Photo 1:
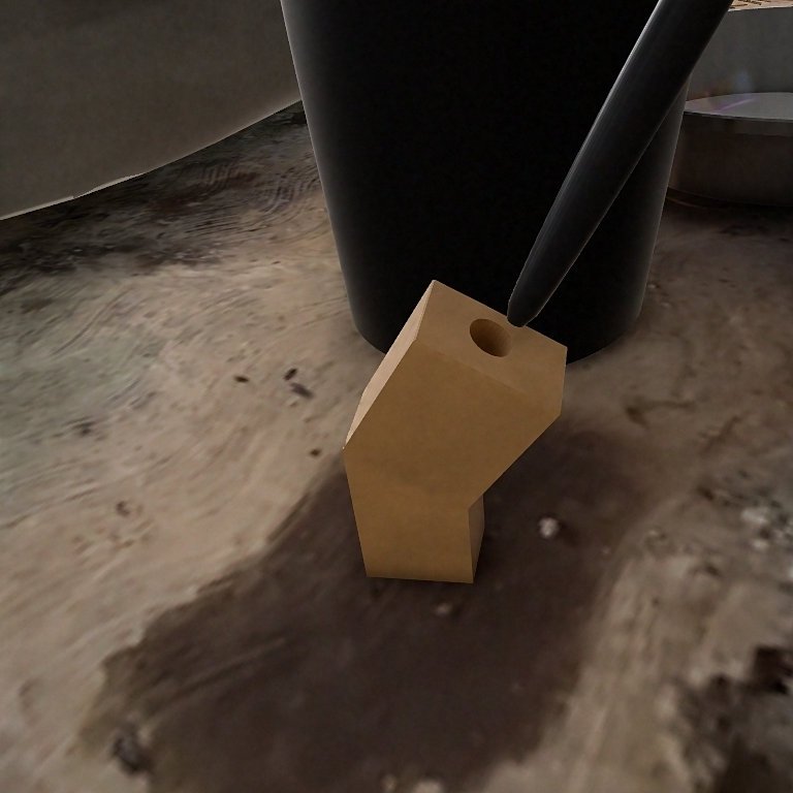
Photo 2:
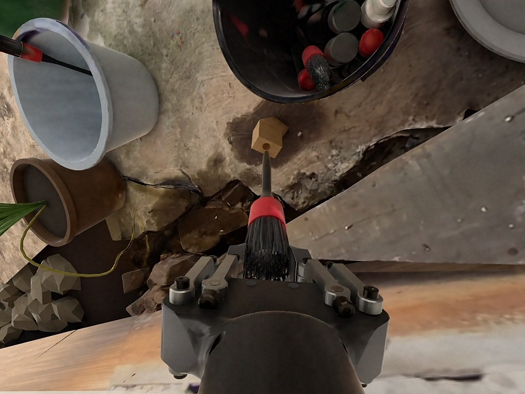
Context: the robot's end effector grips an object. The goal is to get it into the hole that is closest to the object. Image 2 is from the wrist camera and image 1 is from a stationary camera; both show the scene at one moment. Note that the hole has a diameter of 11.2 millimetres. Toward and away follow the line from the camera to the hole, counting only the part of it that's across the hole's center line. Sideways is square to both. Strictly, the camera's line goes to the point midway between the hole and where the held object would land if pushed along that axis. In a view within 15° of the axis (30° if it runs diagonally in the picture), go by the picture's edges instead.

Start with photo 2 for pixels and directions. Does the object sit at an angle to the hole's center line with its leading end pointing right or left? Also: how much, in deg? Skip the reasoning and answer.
left, 1°
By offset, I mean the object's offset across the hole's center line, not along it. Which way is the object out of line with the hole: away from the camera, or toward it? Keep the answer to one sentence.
It is out of line away from the camera.
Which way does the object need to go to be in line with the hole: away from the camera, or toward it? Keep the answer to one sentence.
It needs to go toward the camera.
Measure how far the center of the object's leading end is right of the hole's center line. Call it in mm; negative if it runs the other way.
0
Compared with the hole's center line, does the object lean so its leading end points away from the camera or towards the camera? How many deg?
away, 12°
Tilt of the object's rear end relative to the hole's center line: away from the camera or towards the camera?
towards
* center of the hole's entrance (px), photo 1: (491, 337)
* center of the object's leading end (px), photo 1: (515, 321)
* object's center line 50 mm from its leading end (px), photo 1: (639, 101)
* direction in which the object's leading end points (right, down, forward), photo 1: [-0.36, 0.73, 0.58]
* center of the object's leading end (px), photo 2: (266, 151)
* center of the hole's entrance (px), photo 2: (266, 146)
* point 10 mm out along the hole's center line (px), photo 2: (266, 150)
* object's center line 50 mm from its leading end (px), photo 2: (266, 167)
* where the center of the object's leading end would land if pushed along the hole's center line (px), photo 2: (266, 148)
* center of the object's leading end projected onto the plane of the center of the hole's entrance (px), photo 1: (495, 346)
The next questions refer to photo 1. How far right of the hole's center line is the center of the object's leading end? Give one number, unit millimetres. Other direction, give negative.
2
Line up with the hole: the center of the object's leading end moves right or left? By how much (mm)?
left, 2 mm
